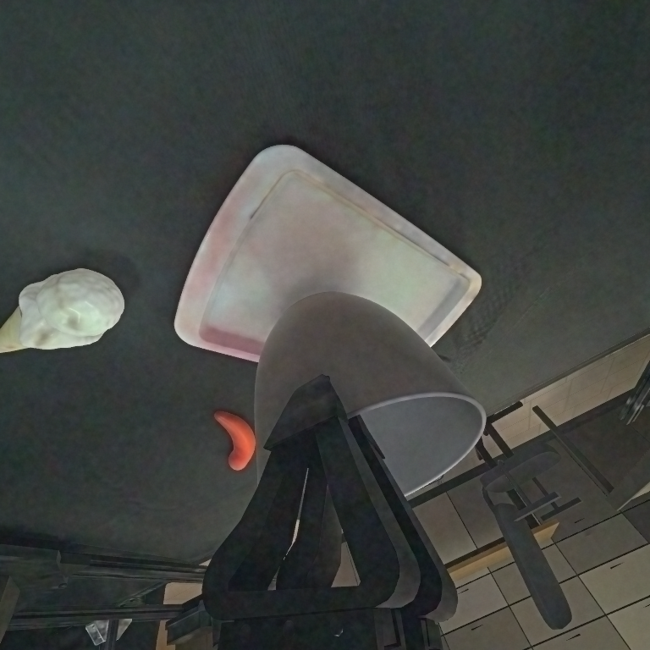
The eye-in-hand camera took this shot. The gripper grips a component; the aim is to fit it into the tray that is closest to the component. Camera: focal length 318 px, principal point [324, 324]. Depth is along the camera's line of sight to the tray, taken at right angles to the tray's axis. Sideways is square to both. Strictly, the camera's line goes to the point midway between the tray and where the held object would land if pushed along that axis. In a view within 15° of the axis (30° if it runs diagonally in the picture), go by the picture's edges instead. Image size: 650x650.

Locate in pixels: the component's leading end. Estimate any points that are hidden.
[322, 331]
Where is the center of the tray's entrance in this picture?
[348, 308]
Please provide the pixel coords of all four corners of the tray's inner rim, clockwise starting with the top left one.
[281, 155], [477, 285], [381, 384], [187, 336]
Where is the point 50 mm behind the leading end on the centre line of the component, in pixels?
[342, 381]
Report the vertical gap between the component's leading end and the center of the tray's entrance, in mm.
5.2 mm
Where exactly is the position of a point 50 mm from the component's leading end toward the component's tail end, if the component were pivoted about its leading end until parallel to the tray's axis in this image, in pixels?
[343, 381]
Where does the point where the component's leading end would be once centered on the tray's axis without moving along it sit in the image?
[350, 312]
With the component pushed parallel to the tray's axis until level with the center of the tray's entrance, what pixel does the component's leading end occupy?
[320, 327]
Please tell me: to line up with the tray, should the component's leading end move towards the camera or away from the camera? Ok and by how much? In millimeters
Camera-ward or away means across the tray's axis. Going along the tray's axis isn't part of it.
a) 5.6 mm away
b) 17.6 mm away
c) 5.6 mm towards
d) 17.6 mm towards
c
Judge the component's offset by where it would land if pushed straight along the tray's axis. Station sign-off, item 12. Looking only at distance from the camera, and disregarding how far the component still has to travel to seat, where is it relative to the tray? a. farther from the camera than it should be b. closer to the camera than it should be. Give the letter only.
a
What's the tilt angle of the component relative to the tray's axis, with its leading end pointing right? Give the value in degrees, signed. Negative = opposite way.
+1
